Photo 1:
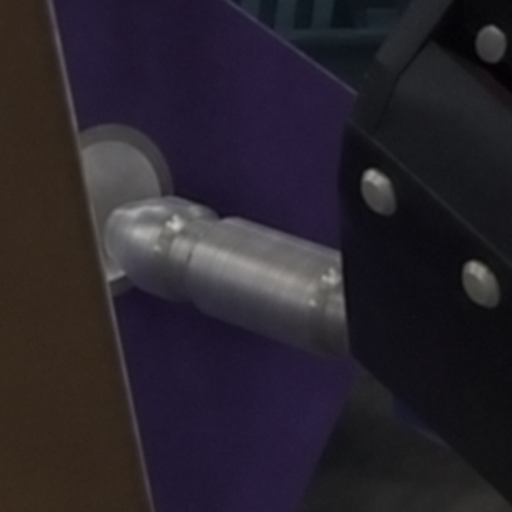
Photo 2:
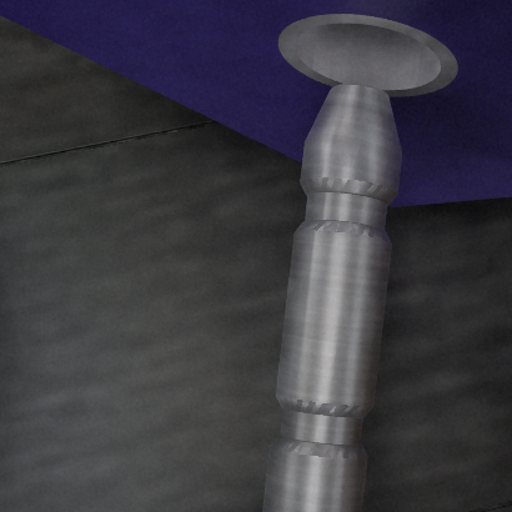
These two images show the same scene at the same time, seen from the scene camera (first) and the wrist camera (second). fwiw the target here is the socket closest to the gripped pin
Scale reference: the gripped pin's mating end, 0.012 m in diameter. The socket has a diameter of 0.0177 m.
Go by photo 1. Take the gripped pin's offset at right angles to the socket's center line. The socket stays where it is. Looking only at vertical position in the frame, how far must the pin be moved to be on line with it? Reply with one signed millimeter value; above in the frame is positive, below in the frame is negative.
+2 mm
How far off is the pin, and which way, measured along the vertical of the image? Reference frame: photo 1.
2 mm toward the bottom
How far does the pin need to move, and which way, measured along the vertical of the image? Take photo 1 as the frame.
2 mm toward the top
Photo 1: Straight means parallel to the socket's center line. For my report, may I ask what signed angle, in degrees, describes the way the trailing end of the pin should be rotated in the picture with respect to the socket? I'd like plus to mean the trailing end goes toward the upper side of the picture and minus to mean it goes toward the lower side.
+4°
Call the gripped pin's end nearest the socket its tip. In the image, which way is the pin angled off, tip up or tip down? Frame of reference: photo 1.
Tip up
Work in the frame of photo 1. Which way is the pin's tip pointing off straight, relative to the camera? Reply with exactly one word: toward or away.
toward
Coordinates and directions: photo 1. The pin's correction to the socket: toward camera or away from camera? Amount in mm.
Toward camera, 1 mm.
